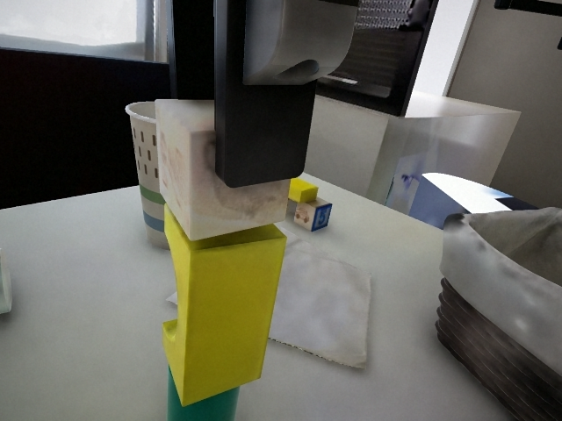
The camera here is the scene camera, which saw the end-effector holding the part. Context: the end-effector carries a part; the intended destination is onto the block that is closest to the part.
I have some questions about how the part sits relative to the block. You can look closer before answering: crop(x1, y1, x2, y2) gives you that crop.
crop(100, 100, 350, 350)
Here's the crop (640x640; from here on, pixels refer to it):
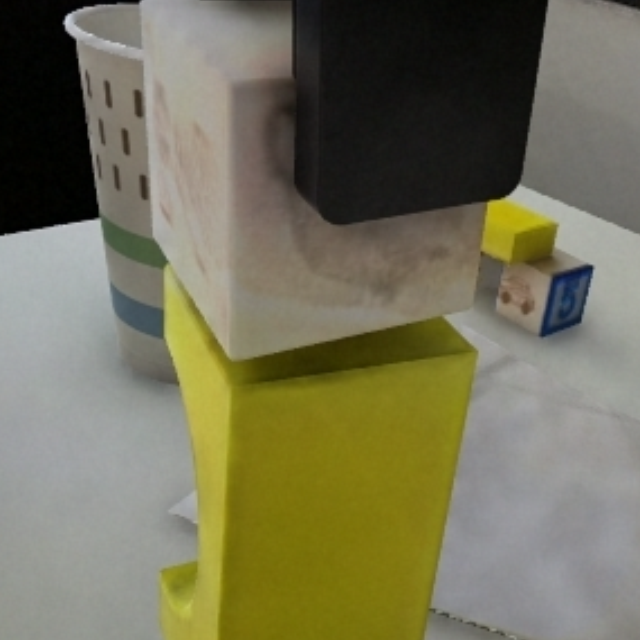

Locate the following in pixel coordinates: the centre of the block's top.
[316, 305]

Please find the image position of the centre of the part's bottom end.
[308, 273]

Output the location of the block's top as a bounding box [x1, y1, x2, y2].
[162, 248, 482, 387]

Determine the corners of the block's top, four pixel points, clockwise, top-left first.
[162, 263], [377, 248], [482, 351], [230, 387]

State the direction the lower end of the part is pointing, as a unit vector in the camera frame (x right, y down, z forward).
[-0.12, 0.86, 0.49]

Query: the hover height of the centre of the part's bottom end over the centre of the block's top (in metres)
0.005 m

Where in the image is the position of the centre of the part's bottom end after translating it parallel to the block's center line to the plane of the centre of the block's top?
[305, 308]

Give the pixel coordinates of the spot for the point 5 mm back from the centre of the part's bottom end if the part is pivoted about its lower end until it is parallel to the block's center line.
[312, 234]

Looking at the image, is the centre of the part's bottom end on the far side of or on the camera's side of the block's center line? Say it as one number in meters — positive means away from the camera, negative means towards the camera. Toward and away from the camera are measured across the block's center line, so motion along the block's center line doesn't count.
-0.001

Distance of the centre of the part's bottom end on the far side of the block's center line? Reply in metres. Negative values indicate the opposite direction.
-0.001

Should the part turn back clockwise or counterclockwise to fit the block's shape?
clockwise

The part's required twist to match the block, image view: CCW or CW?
CW

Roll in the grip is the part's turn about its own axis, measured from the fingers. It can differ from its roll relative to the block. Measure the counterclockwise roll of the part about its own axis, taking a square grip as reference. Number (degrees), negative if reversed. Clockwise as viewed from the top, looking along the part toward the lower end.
0

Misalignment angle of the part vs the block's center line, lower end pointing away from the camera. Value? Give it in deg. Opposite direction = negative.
5

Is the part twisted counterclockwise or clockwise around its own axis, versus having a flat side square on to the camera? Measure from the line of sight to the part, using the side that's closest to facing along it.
counterclockwise
